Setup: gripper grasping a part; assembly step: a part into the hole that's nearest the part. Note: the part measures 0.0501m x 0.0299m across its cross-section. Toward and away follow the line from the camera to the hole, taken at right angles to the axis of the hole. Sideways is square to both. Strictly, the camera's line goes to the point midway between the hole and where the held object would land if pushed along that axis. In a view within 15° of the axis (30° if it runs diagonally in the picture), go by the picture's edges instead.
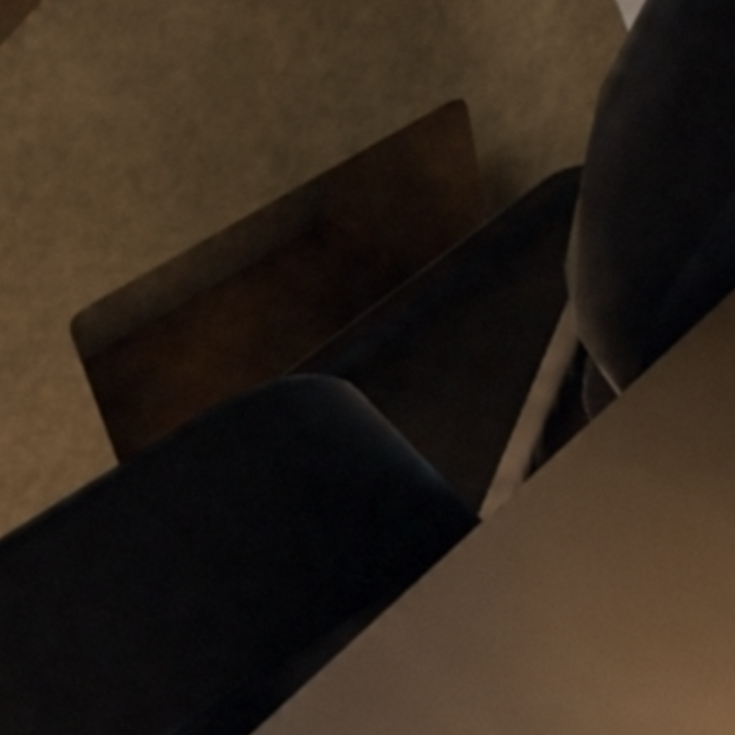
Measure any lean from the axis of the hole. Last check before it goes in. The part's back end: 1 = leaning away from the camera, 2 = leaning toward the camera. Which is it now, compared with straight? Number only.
2

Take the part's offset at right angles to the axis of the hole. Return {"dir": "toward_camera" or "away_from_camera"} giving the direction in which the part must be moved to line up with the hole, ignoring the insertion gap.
{"dir": "toward_camera"}

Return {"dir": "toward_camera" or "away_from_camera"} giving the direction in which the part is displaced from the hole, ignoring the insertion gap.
{"dir": "away_from_camera"}

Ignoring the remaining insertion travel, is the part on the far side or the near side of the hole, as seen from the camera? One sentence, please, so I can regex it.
It is on the far side.

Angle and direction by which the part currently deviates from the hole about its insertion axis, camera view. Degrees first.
8° counterclockwise

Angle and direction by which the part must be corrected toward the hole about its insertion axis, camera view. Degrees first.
8° clockwise

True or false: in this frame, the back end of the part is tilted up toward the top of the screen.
True

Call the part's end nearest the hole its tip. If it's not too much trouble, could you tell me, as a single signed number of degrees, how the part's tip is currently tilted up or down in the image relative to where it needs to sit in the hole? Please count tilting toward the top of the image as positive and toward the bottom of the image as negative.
-2°
